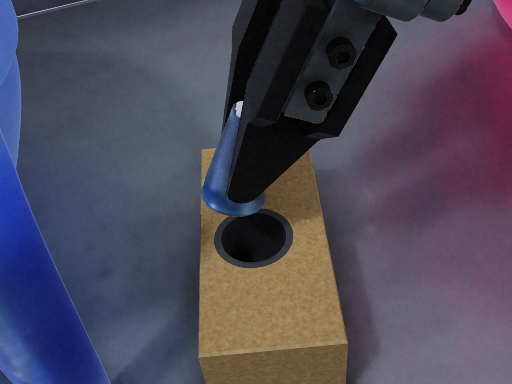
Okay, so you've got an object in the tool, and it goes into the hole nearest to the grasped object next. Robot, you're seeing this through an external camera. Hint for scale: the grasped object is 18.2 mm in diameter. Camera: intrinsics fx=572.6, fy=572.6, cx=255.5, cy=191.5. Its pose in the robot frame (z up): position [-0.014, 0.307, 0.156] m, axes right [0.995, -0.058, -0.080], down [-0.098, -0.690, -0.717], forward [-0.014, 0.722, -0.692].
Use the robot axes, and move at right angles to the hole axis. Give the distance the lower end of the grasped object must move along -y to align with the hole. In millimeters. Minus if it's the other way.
2

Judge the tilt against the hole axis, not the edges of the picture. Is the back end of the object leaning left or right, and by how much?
Right, 13°

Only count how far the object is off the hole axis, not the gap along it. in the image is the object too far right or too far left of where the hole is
too far left

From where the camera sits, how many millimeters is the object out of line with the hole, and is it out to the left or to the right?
4 mm, to the left

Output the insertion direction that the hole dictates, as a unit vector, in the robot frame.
[0.00, 0.00, -1.00]

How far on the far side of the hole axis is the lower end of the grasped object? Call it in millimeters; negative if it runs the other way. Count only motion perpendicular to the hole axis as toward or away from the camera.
2

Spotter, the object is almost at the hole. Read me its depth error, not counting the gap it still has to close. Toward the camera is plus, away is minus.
-2 mm
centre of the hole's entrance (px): [253, 236]
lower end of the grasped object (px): [233, 194]
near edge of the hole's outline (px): [257, 261]
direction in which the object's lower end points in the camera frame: [-0.14, 0.74, 0.66]
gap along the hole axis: 17 mm
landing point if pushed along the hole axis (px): [239, 234]
